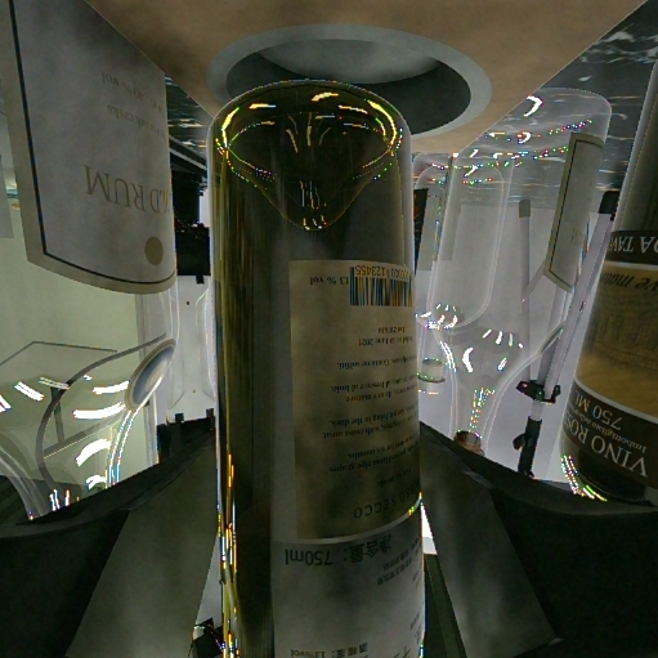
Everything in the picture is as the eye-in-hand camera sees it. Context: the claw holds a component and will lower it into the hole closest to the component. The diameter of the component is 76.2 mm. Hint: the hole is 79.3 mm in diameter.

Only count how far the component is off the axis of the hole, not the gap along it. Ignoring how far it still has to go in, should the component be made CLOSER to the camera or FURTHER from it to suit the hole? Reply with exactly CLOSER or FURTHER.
CLOSER

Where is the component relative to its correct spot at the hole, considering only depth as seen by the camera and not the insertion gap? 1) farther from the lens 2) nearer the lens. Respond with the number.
1

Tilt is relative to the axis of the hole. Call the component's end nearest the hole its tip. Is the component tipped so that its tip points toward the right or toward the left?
Its tip points toward the left.

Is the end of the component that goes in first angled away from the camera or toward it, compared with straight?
away

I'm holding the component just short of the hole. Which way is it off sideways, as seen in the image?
Left.

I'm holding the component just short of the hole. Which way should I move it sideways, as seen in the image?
Right.
